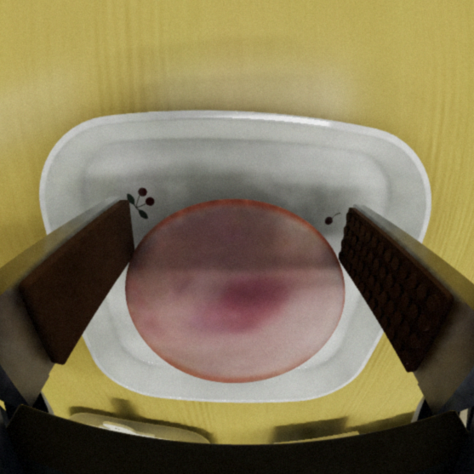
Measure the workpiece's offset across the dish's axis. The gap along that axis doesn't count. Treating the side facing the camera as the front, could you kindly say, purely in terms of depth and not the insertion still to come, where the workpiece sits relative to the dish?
In front of it
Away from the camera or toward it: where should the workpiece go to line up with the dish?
Away from it
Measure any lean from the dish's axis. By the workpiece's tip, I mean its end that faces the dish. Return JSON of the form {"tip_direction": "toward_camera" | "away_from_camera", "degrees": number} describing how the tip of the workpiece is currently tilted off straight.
{"tip_direction": "away_from_camera", "degrees": 4.5}
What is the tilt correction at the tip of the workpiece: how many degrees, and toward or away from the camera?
4.5° toward the camera
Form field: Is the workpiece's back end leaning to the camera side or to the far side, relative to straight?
The back end leans 4.5° to the camera side.
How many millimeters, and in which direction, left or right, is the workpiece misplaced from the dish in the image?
0.7 mm, right
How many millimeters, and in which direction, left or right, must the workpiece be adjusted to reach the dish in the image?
0.7 mm, left
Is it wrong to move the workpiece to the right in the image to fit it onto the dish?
Yes
